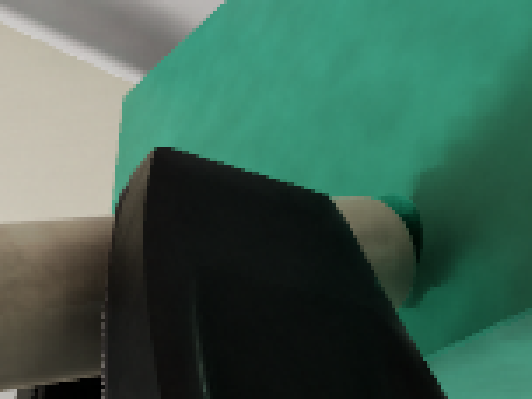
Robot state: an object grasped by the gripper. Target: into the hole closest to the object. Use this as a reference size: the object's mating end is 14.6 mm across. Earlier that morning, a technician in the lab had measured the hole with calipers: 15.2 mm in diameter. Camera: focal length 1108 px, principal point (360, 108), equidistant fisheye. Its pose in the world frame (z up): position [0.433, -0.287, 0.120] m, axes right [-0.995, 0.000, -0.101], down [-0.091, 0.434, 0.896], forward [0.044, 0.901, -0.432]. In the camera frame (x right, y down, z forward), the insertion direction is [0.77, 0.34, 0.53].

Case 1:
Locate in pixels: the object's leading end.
(377, 257)
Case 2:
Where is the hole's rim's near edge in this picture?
(417, 268)
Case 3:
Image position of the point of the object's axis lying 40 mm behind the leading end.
(80, 296)
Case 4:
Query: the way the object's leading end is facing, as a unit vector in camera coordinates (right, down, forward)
[0.68, 0.00, 0.73]
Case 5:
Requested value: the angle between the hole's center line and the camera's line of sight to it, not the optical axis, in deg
54.0°
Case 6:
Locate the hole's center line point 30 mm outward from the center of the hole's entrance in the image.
(161, 175)
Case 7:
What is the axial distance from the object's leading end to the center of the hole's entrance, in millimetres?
3 mm
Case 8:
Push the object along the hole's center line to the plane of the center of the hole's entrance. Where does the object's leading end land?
(394, 263)
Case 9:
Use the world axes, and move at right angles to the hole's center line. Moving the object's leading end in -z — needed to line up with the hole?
yes
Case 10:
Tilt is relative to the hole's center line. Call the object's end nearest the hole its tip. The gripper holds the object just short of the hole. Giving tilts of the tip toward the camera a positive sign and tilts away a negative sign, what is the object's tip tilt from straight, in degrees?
-14.6°
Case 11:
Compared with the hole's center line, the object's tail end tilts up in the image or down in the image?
down
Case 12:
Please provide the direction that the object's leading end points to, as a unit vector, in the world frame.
[-0.65, 0.66, -0.38]
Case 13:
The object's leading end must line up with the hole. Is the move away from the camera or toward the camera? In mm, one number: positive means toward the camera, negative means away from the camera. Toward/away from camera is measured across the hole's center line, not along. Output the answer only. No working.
-3
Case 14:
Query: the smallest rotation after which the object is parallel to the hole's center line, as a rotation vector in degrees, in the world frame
[14, 18, 6]
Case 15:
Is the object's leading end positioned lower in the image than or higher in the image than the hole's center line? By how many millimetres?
0 mm
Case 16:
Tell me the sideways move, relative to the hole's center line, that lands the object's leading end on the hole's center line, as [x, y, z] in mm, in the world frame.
[1.8, 2.2, -1.6]
